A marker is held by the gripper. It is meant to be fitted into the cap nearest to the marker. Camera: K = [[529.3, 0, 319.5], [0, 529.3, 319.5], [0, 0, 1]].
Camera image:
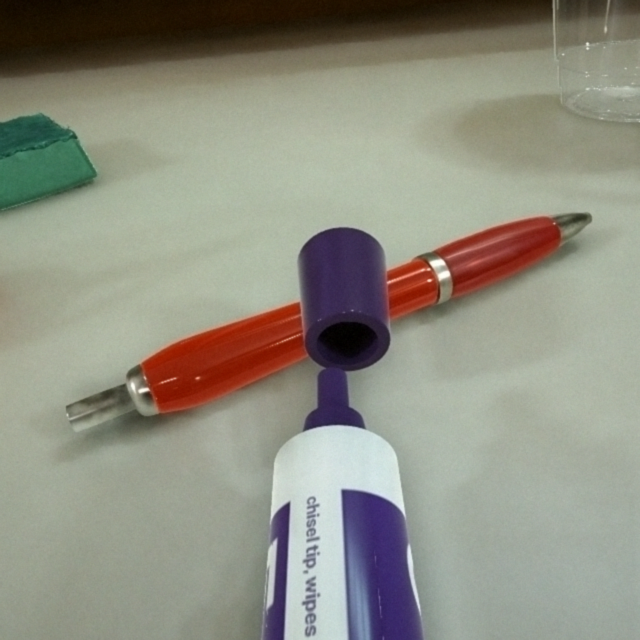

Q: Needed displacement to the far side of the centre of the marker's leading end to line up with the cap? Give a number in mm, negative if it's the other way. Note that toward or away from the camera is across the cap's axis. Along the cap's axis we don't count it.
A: 2
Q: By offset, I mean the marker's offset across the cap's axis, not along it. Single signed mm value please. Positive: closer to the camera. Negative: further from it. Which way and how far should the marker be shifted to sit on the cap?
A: -2
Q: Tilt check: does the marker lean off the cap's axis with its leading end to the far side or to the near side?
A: far side
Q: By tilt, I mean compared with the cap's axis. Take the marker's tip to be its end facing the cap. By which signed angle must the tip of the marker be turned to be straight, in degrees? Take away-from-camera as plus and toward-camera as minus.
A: -6°
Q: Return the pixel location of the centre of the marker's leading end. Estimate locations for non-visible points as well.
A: (331, 370)
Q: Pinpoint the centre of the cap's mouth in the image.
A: (347, 344)
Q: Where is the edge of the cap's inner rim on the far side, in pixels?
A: (348, 364)
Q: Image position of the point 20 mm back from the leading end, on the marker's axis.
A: (335, 470)
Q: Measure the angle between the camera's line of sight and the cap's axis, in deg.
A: 46°
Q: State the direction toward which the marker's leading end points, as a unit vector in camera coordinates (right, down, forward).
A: [-0.01, -0.61, 0.79]
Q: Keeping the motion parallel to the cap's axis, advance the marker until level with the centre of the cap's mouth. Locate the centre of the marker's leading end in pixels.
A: (330, 337)
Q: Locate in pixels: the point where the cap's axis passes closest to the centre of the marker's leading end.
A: (350, 377)
